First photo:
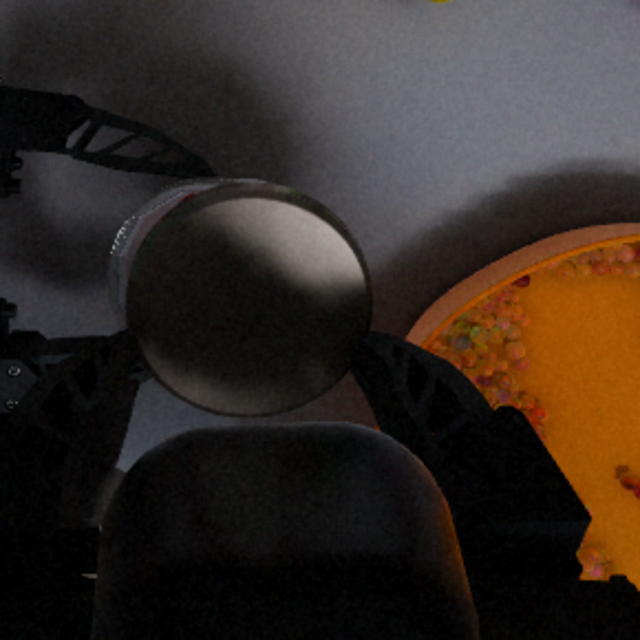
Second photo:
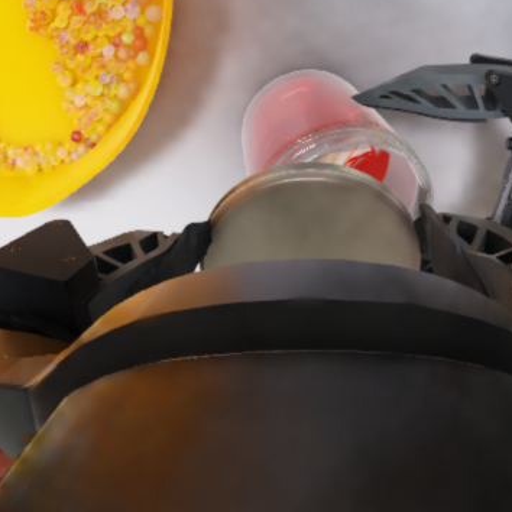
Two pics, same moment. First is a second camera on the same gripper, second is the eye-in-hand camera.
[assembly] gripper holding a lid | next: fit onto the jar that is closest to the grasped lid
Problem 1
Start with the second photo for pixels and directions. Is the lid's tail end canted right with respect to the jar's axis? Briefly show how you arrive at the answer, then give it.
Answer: Leading end at (309, 261)
10 mm back along its center line: (309, 276)
If it were straight, that would be at (315, 278)
The difference has a component of 4.2 px left
At about 2.69 px/mm, that's 4.2 / 2.69 = 1.6 mm
Its tail end leans asin(1.6 / 10) = 9° that way, so its leading end points right
Final answer: no
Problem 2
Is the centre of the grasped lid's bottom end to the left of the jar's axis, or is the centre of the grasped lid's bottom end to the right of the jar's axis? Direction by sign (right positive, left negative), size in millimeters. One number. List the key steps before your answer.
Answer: Leading end at (309, 261), jar at (350, 223)
Gap along the axis ≈ 19.3 mm
Pushed straight on, it lands at (300, 230)
Its miss has a component of 49.7 px left
Scale that way ≈ 2.3 px/mm
Offset = 49.7 / 2.3 = 21.6 mm
Final answer: -21.6
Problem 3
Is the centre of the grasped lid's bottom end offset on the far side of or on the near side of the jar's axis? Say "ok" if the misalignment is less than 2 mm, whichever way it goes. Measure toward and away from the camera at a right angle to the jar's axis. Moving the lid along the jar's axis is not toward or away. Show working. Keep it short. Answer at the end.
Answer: The second photo: leading end at (309, 261), jar at (350, 223)
The first photo: leading end at (250, 301), jar at (202, 285)
Let g be the gap along the axis, d the offset away from the second photo's camera, and s the offset to the right in the second photo
s ≈ -21.6 mm
In the second photo it looks 6.5 mm out along the axis: 0.69 g + 0.72 d + 0.06 s = 6.5
In the first photo it looks 14.5 mm across the axis (down is positive): -0.94 d - 0.34 s = 14.5
Solving: g = 19.2 mm, d = -7.6 mm
Final answer: near side
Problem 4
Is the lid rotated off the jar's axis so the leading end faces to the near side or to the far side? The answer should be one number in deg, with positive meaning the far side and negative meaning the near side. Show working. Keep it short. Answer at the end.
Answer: Leading end at (309, 261)
10 mm back along its center line: (309, 276)
If it were straight, that would be at (315, 278)
The difference has a component of 3.8 px to the near side
At about 1.73 px/mm, that's 3.8 / 1.73 = 2.2 mm
Its tail end leans asin(2.2 / 10) = 13° that way, so its leading end points to the far side
Final answer: +13
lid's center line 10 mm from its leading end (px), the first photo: (251, 313)
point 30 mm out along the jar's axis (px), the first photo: (178, 303)
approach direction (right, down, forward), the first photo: [0.16, -0.12, 0.98]
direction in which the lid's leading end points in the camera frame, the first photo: [-0.05, -0.29, 0.96]
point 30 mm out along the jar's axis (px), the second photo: (373, 270)
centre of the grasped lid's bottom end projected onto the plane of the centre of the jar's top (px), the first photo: (259, 289)
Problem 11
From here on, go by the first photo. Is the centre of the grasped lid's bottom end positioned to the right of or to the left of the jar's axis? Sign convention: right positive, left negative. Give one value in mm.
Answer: +22.9
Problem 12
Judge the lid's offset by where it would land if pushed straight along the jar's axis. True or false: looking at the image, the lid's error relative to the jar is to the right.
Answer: True
